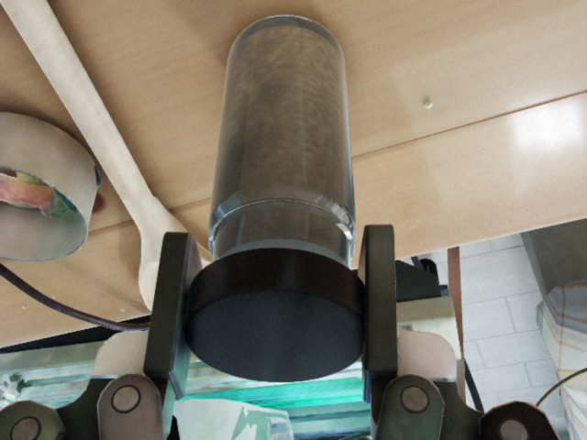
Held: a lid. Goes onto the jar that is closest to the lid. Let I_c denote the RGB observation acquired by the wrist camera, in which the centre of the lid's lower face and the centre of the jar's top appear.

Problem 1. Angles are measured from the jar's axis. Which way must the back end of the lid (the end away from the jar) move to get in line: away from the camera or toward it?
Away from the camera
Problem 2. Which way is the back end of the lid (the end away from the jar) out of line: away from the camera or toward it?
Toward it
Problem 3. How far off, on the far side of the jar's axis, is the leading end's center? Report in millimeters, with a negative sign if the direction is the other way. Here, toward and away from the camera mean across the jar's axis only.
-2.4
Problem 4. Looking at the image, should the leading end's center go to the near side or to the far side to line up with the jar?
far side
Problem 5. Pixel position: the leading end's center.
[278, 302]
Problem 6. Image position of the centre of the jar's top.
[281, 279]
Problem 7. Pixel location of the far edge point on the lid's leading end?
[277, 346]
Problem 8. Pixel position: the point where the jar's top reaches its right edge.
[351, 281]
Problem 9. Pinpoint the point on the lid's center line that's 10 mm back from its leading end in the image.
[277, 338]
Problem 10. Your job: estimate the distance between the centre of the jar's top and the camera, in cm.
15.3 cm
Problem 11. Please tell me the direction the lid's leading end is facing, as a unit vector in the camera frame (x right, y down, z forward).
[0.01, -0.76, 0.65]
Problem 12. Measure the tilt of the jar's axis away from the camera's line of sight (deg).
58 deg
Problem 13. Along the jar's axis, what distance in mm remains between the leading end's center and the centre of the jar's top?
7.8 mm
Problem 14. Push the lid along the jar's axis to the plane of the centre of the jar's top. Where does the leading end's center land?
[279, 274]
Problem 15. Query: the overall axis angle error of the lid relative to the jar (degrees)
3 deg
